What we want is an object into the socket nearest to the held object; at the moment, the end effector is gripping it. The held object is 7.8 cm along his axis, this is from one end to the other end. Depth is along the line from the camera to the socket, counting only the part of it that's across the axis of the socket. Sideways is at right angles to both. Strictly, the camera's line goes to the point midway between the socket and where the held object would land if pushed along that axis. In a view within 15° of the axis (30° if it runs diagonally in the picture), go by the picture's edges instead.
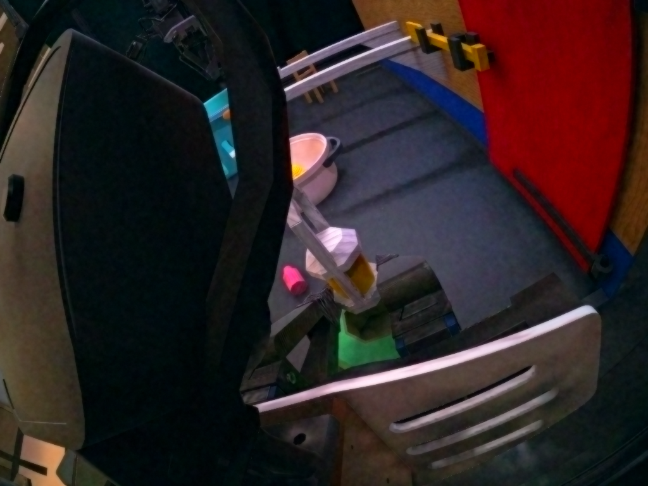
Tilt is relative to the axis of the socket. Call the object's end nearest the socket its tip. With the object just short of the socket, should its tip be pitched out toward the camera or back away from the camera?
Back away from the camera

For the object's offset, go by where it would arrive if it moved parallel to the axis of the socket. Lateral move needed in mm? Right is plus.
-3.6 mm

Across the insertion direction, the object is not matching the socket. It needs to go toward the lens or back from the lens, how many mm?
Back from the lens, 2.9 mm.

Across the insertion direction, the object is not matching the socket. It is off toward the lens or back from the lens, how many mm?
Toward the lens, 2.9 mm.

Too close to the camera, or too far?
Too close.

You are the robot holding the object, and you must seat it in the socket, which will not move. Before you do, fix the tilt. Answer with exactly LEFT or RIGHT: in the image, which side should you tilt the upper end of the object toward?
RIGHT

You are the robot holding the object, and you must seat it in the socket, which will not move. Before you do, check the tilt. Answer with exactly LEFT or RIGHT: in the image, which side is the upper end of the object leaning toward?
LEFT
